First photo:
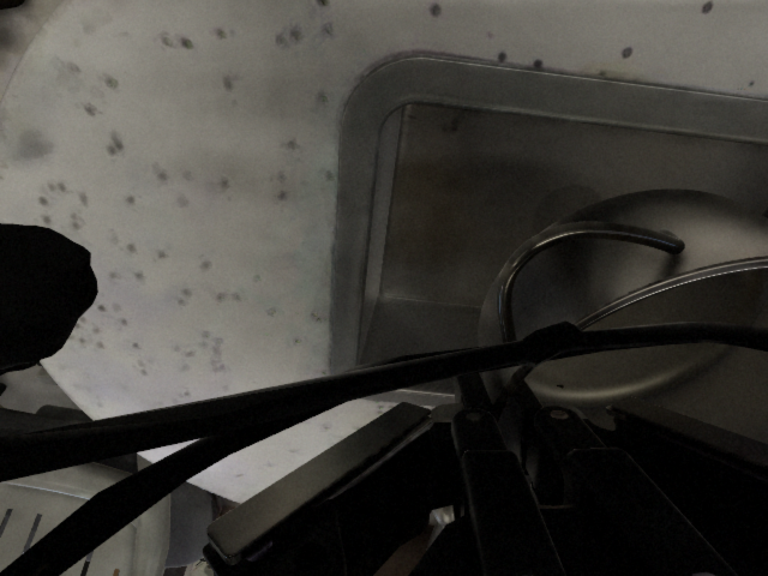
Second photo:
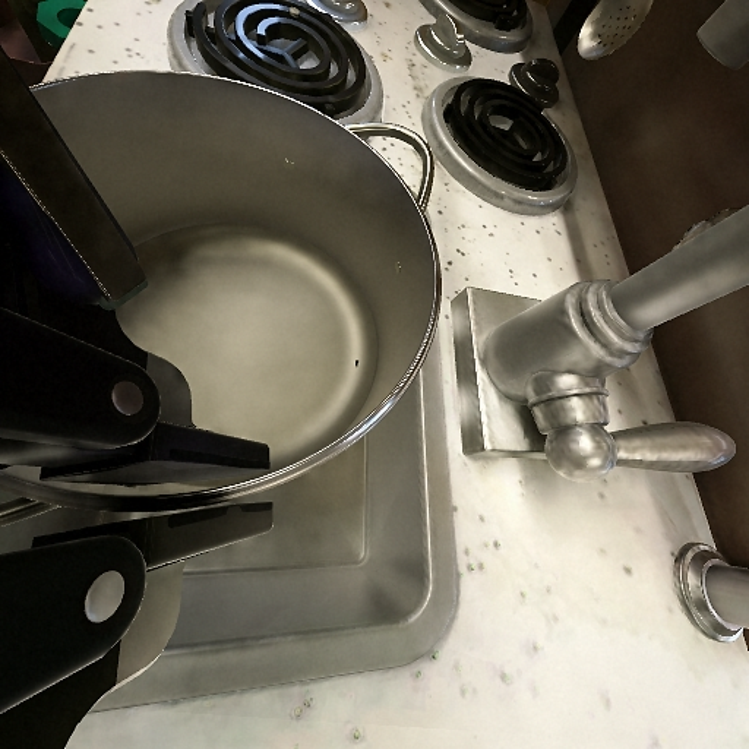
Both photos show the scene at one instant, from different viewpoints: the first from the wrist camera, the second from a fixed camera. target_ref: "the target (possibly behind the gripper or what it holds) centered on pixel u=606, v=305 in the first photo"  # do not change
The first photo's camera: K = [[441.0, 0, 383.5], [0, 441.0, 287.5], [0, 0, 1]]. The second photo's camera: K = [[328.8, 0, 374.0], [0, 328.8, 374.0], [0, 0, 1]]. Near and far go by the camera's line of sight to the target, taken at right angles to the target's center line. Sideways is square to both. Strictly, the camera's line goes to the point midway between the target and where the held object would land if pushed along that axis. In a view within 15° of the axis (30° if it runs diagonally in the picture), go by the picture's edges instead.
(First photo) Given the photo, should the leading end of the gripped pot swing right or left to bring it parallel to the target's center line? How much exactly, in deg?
4° right
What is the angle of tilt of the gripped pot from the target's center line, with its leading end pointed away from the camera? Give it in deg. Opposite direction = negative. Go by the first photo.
+2
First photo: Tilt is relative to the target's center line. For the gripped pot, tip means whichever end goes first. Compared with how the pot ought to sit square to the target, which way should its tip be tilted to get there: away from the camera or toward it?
Toward it
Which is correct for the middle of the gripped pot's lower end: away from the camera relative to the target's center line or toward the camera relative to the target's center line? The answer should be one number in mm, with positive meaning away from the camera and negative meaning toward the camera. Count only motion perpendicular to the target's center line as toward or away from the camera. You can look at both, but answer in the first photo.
-8.6
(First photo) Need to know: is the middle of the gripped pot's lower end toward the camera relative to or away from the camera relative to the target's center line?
Toward
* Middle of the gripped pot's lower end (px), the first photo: (611, 307)
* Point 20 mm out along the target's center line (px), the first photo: (622, 337)
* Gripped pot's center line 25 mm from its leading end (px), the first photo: (637, 347)
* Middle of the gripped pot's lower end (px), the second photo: (240, 342)
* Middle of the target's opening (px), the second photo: (260, 345)
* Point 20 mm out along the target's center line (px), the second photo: (259, 324)
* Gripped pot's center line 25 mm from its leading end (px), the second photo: (228, 310)
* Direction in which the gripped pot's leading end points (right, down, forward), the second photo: [-0.21, 0.37, 0.91]
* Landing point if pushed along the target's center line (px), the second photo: (241, 352)
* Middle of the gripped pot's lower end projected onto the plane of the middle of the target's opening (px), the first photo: (603, 292)
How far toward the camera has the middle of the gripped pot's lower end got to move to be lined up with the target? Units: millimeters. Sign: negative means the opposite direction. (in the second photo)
-2.6
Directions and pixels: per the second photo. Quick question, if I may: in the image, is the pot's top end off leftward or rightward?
It is off 4° leftward.
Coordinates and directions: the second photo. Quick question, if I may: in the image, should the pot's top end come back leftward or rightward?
It should come back 4° rightward.
